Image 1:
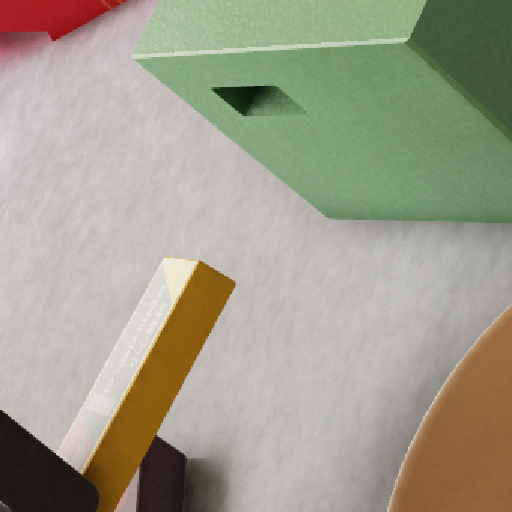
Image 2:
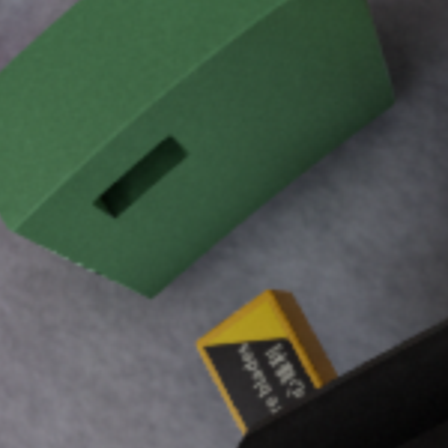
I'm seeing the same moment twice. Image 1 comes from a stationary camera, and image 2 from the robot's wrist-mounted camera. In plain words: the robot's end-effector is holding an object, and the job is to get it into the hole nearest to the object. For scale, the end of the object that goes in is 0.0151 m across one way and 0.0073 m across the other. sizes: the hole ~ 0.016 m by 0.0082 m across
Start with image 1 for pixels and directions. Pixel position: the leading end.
(201, 268)

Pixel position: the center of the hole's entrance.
(258, 101)

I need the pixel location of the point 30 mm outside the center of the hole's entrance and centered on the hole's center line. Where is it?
(177, 267)

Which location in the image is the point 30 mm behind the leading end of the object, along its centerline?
(105, 443)

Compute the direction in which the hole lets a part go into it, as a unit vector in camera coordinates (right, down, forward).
[0.37, -0.85, 0.37]

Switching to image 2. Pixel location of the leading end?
(241, 315)

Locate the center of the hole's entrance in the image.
(141, 178)

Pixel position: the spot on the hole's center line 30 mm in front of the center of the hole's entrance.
(246, 318)

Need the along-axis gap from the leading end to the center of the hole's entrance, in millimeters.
27 mm

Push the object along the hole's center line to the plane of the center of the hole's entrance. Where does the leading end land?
(148, 191)

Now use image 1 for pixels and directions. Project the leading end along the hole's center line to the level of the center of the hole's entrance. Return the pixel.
(274, 117)

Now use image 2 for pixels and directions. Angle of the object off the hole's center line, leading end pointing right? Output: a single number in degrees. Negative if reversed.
8

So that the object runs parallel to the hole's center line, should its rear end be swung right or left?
right

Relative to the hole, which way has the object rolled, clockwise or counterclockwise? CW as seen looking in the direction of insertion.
counterclockwise

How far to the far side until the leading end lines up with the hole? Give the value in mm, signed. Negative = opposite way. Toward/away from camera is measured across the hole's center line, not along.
-5

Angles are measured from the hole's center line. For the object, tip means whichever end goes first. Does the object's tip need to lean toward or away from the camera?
It needs to lean away from the camera.

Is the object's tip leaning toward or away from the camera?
It's leaning toward the camera.
